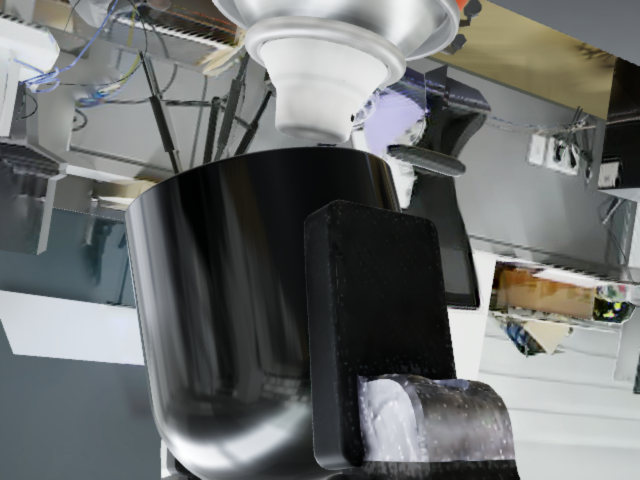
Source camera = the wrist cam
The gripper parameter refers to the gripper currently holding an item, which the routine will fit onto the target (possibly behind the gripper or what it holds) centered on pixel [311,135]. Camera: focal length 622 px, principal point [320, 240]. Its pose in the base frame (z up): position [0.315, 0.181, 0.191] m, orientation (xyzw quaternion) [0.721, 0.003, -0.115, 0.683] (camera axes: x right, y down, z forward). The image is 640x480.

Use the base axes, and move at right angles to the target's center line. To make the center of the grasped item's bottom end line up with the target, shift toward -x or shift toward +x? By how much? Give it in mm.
7 mm +x
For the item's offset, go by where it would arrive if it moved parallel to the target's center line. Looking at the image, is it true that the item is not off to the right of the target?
Yes
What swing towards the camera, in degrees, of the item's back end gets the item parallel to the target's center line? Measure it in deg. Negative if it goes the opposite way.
-14
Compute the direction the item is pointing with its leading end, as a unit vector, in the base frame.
[-0.39, -0.14, -0.91]
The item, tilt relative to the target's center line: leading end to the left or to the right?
Left
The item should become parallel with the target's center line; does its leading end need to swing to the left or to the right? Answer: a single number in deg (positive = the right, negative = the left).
20
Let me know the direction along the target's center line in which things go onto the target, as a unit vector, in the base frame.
[0.00, 0.00, -1.00]
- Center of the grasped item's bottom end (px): [261, 203]
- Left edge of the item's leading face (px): [125, 225]
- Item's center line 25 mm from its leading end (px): [285, 327]
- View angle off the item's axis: 72°
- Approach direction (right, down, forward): [0.17, -0.98, 0.04]
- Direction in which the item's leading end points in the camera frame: [-0.21, -0.95, 0.24]
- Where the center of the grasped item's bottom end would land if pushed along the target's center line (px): [274, 129]
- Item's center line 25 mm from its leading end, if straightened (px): [239, 328]
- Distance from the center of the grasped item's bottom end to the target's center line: 7 mm
